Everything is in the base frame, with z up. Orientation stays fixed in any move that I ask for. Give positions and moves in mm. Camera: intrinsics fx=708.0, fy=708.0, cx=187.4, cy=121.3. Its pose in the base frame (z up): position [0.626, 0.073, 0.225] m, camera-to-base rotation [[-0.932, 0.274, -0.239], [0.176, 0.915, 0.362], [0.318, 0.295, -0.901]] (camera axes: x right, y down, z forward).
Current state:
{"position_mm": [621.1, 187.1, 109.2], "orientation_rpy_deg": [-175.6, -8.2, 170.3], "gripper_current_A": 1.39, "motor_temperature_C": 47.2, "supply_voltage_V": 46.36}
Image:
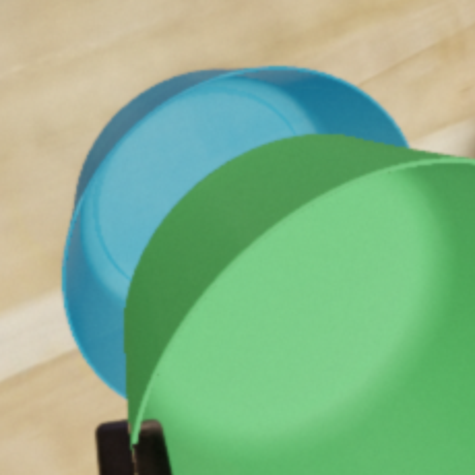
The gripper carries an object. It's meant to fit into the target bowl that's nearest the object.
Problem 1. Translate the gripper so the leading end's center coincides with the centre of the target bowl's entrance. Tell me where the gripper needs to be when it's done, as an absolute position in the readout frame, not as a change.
[621.3, 186.1, 89.4]
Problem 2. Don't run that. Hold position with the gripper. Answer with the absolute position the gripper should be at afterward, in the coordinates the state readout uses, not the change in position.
[621.1, 187.1, 109.2]
